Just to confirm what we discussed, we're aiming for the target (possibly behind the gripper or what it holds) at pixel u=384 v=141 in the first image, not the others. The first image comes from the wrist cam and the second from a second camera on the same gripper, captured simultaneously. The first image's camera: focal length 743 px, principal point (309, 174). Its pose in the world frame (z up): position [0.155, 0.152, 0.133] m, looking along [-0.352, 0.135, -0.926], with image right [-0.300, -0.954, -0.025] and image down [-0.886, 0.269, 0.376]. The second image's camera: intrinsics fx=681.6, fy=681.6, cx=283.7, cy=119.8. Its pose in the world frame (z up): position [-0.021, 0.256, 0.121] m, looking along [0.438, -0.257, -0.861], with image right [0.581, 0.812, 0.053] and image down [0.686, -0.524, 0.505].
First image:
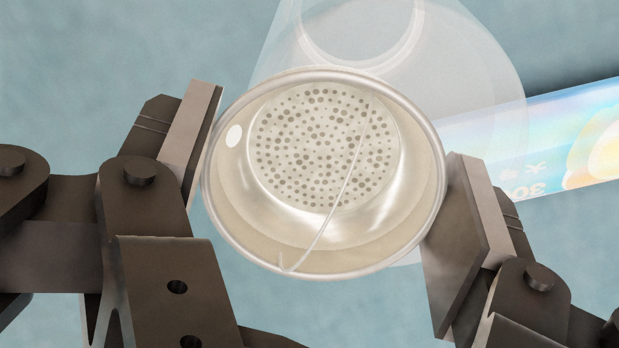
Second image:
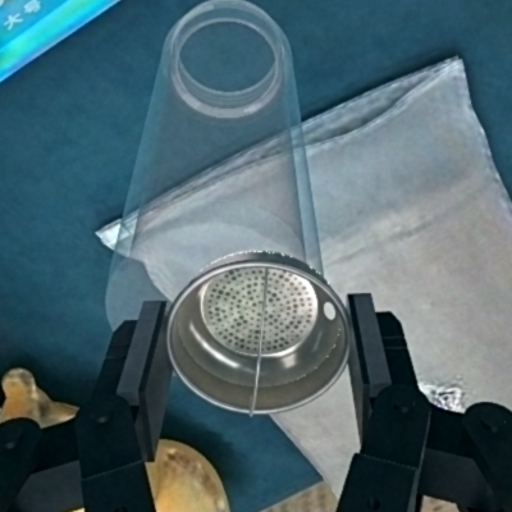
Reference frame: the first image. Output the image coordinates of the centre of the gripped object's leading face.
(323, 150)
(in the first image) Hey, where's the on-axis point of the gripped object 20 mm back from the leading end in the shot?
(322, 199)
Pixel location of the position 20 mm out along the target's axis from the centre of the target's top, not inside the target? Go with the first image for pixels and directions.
(390, 174)
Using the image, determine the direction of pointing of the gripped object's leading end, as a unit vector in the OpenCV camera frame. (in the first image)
[0.03, -0.52, 0.85]
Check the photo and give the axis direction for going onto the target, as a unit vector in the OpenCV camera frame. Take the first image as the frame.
[0.02, -0.38, 0.93]
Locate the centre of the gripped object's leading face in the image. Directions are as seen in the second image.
(259, 307)
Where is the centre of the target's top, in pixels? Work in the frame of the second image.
(216, 308)
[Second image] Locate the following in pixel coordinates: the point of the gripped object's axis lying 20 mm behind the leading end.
(257, 354)
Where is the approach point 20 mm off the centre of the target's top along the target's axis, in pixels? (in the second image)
(214, 362)
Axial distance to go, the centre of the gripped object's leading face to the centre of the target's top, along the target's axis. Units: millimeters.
4.7 mm
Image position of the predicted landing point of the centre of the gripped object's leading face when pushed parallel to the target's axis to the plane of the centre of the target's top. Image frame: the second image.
(259, 295)
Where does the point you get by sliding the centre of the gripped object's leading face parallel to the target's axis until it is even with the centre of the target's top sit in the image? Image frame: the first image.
(323, 143)
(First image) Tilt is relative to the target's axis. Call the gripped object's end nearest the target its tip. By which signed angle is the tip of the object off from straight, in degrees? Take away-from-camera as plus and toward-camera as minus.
-9°
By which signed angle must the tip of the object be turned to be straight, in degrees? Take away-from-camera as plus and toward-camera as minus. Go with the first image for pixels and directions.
+9°
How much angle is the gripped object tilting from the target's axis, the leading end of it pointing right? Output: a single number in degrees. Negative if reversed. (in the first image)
1
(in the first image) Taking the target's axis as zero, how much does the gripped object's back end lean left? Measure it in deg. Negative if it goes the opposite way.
1
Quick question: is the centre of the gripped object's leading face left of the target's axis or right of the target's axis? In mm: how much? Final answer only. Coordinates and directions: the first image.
13.8 mm left
